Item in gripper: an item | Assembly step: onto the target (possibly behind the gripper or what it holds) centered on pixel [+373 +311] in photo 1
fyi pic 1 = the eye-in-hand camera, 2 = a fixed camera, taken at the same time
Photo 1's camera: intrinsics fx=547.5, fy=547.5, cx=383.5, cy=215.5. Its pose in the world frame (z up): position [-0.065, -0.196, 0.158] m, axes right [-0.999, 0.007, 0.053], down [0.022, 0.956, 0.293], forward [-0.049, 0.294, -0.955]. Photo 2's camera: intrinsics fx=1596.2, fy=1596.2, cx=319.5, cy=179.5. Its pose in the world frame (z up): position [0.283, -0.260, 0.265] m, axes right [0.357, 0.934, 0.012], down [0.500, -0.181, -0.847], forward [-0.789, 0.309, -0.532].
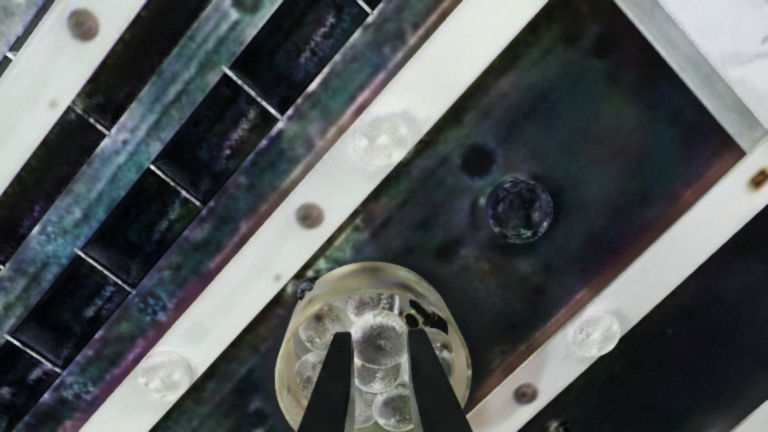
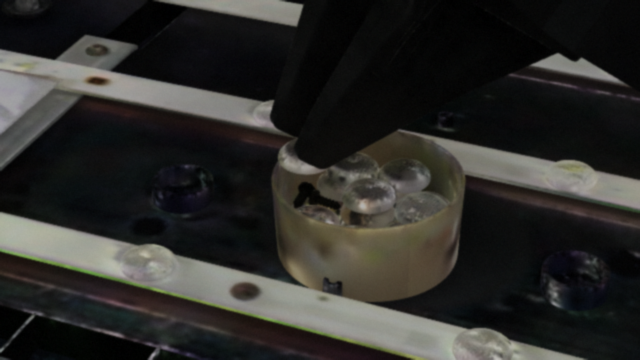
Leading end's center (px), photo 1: (379,337)
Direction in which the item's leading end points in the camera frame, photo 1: [-0.04, -0.28, 0.96]
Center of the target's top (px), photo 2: (313,214)
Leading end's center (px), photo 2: (306,159)
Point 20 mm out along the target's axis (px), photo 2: (314,153)
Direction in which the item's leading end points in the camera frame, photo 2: [0.00, 0.84, 0.54]
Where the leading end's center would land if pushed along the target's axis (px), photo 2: (305,213)
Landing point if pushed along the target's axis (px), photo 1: (376,305)

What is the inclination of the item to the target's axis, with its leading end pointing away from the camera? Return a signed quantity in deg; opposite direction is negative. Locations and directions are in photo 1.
1

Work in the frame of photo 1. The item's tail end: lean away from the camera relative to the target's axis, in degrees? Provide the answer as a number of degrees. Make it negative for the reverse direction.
-1

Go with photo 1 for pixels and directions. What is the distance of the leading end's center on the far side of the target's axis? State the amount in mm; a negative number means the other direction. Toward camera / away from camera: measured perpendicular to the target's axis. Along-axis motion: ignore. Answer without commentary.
-1.8

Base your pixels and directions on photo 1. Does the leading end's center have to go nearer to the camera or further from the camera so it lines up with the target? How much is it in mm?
Further, 1.8 mm

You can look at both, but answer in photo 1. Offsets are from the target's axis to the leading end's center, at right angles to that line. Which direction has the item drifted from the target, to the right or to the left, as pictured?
It has drifted to the right.

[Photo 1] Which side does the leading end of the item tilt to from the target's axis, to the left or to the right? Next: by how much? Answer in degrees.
0°

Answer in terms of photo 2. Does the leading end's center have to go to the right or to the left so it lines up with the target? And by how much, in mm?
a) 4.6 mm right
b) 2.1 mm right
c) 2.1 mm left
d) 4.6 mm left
b
